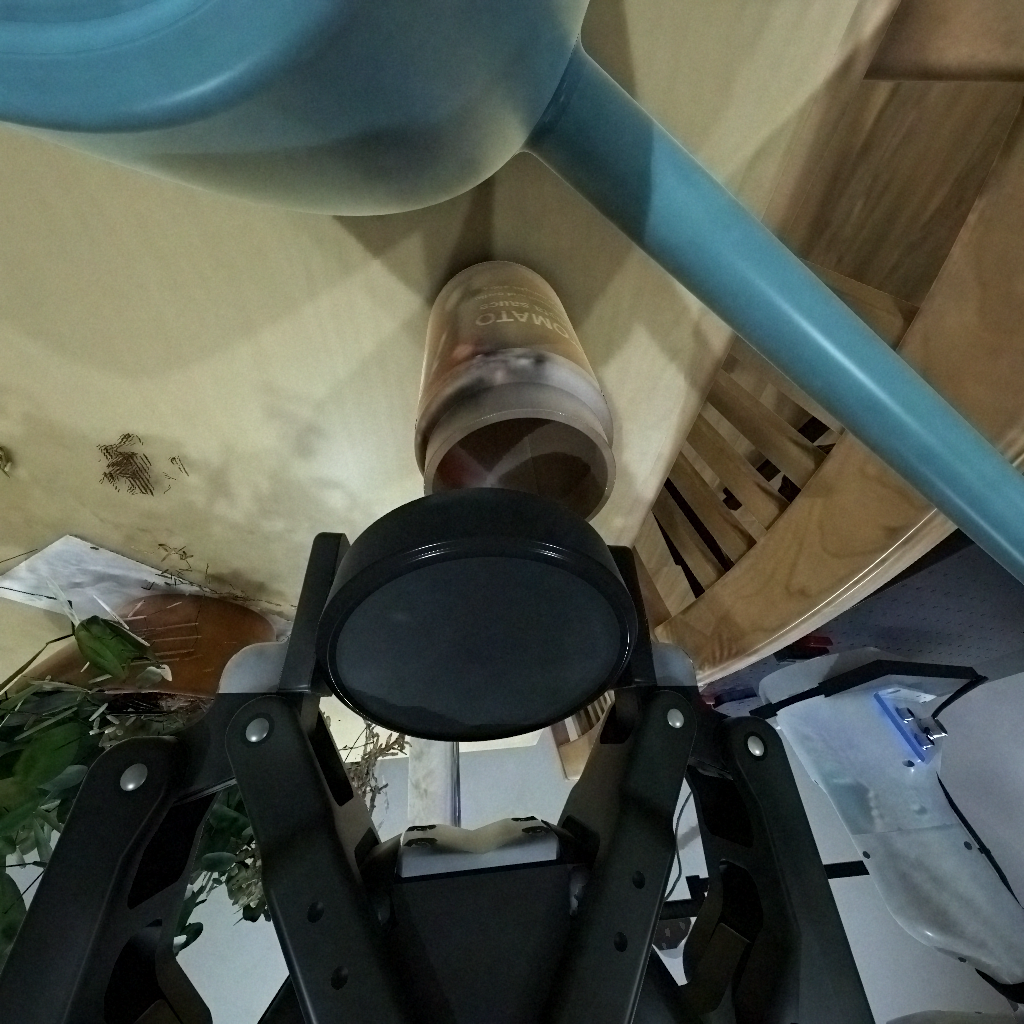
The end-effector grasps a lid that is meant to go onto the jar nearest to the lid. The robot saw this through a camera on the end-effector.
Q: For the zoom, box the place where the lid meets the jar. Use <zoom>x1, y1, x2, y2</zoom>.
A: <zoom>110, 370, 640, 900</zoom>
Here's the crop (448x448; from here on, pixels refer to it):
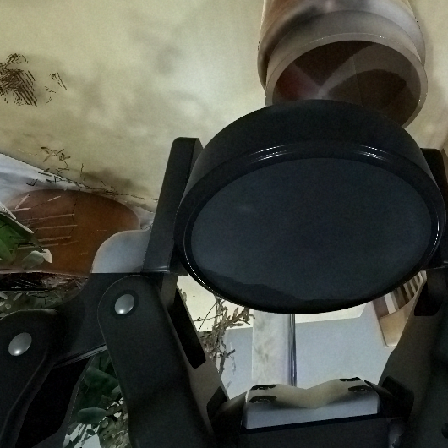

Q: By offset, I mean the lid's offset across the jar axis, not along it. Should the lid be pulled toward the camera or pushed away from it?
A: pushed

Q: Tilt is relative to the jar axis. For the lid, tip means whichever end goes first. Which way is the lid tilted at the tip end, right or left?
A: Left

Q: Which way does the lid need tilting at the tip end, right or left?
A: Right

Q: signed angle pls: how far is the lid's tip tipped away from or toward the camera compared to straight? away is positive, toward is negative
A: +14°
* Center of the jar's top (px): (347, 103)
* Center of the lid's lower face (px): (313, 199)
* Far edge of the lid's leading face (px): (324, 267)
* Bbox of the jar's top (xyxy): [264, 32, 428, 151]
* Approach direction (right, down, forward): [-0.09, -0.74, 0.67]
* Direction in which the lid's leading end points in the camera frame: [-0.10, -0.55, 0.83]
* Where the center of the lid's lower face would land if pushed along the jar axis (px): (309, 104)
